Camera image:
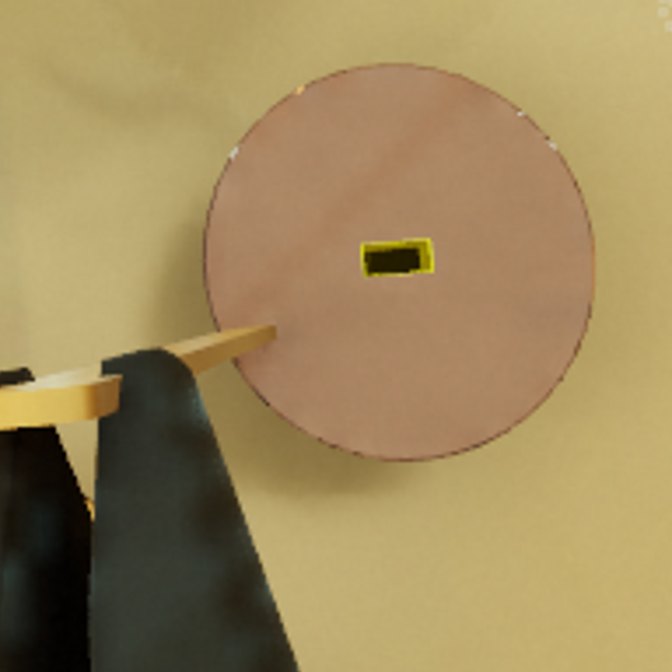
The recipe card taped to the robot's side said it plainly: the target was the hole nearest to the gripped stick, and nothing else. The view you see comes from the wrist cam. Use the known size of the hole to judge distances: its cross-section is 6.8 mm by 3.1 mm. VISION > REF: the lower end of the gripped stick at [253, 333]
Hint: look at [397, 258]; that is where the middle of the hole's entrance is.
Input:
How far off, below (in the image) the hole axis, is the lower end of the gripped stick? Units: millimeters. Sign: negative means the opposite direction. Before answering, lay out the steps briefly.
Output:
Leading end at [253, 333], hole at [397, 258]
Gap along the axis ≈ 1.4 mm
Pushed straight in, it lands at [254, 333]
Its miss has a component of 75.1 px down in the image
Scale that way ≈ 9.84 px/mm
Offset = 75.1 / 9.84 = 7.6 mm
=> 7.6
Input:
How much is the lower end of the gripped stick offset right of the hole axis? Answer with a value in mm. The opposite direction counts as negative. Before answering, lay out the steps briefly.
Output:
Leading end at [253, 333], hole at [397, 258]
Gap along the axis ≈ 1.4 mm
Pushed straight in, it lands at [254, 333]
Its miss has a component of 144.7 px left
Scale that way ≈ 9.63 px/mm
Offset = 144.7 / 9.63 = 15.0 mm
=> -15.0
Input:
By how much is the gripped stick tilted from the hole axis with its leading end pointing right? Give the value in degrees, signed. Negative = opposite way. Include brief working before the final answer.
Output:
Leading end at [253, 333]
50 mm back along its center line: [212, 347]
If it were straight, that would be at [221, 347]
The difference has a component of 8.4 px left
At about 12.65 px/mm, that's 8.4 / 12.65 = 0.7 mm
Its tail end leans asin(0.7 / 50) = 1° that way, so its leading end points right
=> 1
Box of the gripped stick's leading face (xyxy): [230, 324, 276, 342]
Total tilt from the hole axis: 1°
